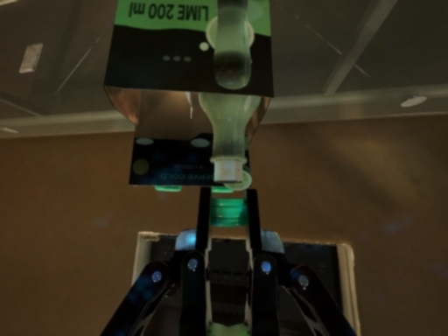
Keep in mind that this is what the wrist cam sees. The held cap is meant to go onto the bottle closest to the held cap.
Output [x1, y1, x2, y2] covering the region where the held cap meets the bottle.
[160, 140, 260, 240]
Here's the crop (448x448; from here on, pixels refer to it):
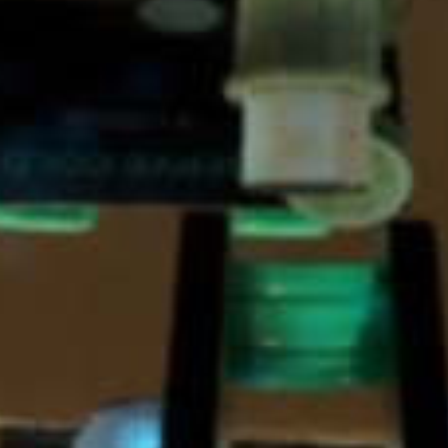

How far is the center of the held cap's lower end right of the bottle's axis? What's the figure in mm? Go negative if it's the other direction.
0

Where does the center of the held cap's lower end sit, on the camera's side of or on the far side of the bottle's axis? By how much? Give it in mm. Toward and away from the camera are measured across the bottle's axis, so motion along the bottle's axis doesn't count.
Hard to tell from this view: probably between 6 mm to the camera's side and 15 mm to the far side. I'd look again from closer, or from another side.

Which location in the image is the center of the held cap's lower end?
(306, 264)

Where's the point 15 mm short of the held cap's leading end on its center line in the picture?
(305, 366)

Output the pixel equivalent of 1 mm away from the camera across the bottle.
0.8

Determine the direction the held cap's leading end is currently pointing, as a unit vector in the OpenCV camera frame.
[0.01, -0.98, 0.19]

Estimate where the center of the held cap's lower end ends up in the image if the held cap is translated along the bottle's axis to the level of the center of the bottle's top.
(308, 188)

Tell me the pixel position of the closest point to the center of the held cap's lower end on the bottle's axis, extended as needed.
(304, 264)
